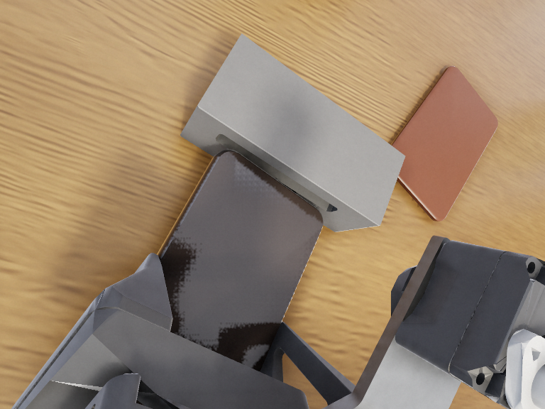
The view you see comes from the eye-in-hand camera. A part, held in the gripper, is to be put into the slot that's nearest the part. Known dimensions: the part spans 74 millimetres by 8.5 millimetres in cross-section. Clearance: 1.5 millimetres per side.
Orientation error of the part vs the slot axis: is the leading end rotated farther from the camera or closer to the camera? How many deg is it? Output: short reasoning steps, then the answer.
If it were straight, the part would be seen about 68° from end-on
It's seen about 69° from end-on
Its rear end leans 69 - 68 = 1° farther from the camera, so its leading end points closer to the camera
Answer: 1° closer
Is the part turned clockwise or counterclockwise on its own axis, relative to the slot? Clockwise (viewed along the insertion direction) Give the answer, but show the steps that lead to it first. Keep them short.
Across its leading end, its midline runs from (228,147) to (319,212)
Matched to the slot, that would run from (226,149) to (323,212)
So it's rolled about 6° clockwise
Answer: clockwise
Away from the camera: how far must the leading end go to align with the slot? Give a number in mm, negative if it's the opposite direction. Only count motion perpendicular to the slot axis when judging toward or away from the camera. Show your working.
Leading end at (277,182), slot at (278,175)
Gap along the axis ≈ 1.8 mm
Pushed straight in, it lands at (278,179)
Its miss has a component of 3.7 px farther from the camera
Scale that way ≈ 0.72 px/mm
Offset = 3.7 / 0.72 = 5.1 mm
Answer: -5.1
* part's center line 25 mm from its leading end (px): (257,221)
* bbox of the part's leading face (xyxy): [227, 148, 321, 212]
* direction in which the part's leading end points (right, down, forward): [0.42, -0.85, 0.31]
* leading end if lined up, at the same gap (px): (277,178)
